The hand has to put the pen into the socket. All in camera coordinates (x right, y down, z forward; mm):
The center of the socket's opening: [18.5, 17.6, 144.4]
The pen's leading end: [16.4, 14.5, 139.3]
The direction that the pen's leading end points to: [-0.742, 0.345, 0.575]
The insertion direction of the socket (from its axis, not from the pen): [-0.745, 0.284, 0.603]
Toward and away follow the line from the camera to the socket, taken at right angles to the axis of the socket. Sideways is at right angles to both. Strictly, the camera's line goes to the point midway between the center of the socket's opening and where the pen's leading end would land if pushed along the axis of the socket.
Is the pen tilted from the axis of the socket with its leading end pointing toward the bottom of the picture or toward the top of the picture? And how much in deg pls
down, 4 deg

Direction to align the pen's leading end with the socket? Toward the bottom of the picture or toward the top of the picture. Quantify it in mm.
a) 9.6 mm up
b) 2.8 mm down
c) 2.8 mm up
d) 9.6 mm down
b

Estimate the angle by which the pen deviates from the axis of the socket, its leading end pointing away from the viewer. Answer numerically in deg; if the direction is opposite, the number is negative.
-1

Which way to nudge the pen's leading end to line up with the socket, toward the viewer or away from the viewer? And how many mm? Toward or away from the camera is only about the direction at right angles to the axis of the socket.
away, 5.2 mm
